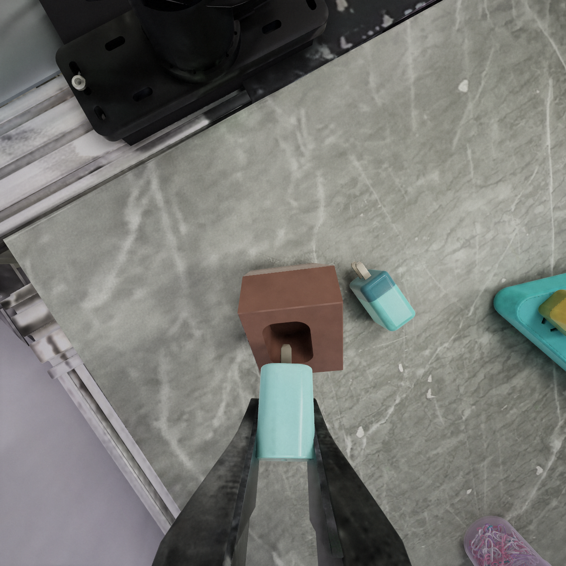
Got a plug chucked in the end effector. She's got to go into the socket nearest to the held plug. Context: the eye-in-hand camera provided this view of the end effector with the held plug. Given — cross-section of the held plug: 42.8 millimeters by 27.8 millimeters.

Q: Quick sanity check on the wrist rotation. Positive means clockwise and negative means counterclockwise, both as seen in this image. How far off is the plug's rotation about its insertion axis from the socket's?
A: 10.7°

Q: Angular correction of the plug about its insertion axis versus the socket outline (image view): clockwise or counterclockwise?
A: counterclockwise

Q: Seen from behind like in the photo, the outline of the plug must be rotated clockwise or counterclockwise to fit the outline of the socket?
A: counterclockwise

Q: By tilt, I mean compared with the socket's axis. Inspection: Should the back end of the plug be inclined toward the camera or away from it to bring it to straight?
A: The back end should be inclined 13.9° toward the camera.

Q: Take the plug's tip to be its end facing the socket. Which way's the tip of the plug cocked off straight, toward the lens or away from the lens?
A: Toward

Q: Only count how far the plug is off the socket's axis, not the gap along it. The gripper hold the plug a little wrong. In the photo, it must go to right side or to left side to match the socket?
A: Right side

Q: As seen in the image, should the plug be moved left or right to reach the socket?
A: Right

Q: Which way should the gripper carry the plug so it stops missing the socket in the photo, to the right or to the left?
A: It should carry it to the right.

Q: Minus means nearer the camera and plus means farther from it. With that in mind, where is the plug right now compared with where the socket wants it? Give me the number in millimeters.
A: -2.6 mm

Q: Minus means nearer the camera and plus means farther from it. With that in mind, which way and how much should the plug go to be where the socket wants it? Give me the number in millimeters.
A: +2.6 mm

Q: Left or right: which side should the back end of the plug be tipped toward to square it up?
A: Right

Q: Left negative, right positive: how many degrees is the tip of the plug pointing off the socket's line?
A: 2.2°

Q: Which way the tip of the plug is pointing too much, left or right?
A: It points too much to the right.
